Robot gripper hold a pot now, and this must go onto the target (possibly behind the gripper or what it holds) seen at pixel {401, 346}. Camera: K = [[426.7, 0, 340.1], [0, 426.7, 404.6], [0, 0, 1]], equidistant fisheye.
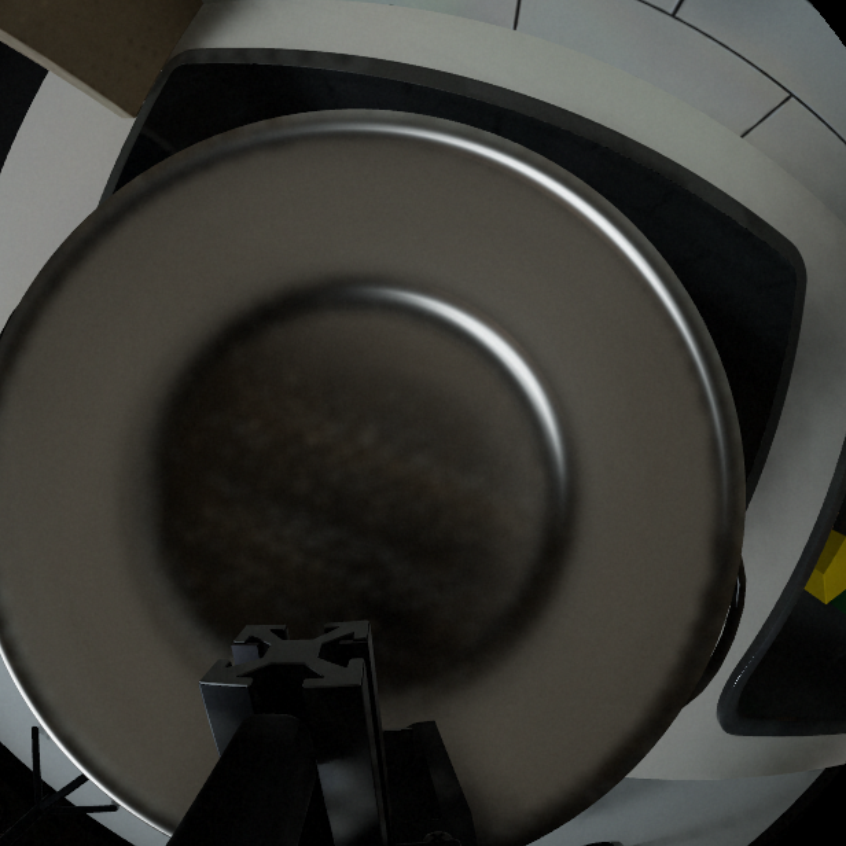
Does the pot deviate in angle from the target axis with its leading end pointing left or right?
left

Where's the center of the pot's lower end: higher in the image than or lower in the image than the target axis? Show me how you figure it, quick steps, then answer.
Leading end at [348, 498], target at [401, 346]
Gap along the axis ≈ 31.5 mm
Pushed straight on, it lands at [370, 468]
Its miss has a component of 123.7 px toward the bottom of the picture
Scale that way ≈ 3.37 px/mm
Offset = 123.7 / 3.37 = 36.7 mm
Answer: lower

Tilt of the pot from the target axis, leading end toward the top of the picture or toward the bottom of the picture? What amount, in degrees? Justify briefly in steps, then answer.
Leading end at [348, 498]
50 mm back along its center line: [310, 504]
If it were straight, that would be at [264, 607]
The difference has a component of 101.4 px toward the top of the picture
At about 7.38 px/mm, that's 101.4 / 7.38 = 13.7 mm
Its tail end leans asin(13.7 / 50) = 16° that way, so its leading end points toward the bottom of the picture
Answer: 16° down

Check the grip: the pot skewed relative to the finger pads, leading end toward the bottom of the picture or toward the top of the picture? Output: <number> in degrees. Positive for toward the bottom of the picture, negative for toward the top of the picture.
6
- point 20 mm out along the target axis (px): [395, 341]
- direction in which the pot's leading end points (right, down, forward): [0.11, 0.20, 0.97]
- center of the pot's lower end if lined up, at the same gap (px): [389, 337]
